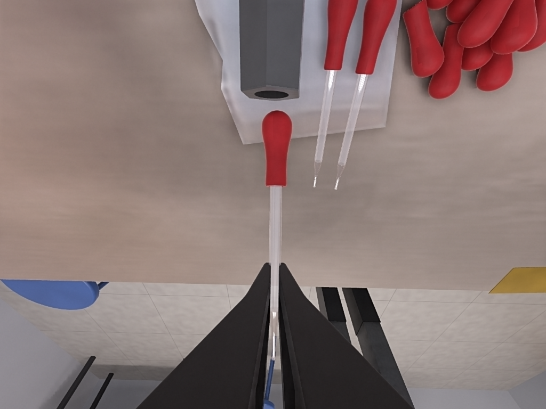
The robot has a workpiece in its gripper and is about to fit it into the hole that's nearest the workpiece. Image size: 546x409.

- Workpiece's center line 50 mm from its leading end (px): [275, 211]

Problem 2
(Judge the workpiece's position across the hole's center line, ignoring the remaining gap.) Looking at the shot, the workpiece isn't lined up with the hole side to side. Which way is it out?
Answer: Right

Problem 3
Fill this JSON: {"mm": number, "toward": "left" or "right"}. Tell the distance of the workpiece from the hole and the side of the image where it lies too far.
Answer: {"mm": 3, "toward": "right"}
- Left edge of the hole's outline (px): [254, 94]
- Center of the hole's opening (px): [271, 94]
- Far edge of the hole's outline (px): [271, 98]
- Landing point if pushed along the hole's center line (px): [277, 97]

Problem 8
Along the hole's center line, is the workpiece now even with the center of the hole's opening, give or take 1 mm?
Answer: No
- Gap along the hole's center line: 6 mm
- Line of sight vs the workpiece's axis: 64°

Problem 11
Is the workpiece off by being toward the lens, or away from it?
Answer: Away from the lens, 6 mm.

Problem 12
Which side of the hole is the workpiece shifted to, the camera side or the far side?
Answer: The far side, 6 mm.
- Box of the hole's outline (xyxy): [254, 90, 288, 98]

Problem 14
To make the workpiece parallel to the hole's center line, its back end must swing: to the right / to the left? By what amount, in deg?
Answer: Left, 1°

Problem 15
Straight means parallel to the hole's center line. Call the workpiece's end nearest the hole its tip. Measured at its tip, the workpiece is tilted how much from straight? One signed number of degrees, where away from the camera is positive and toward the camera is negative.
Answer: +18°
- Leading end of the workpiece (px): [277, 112]
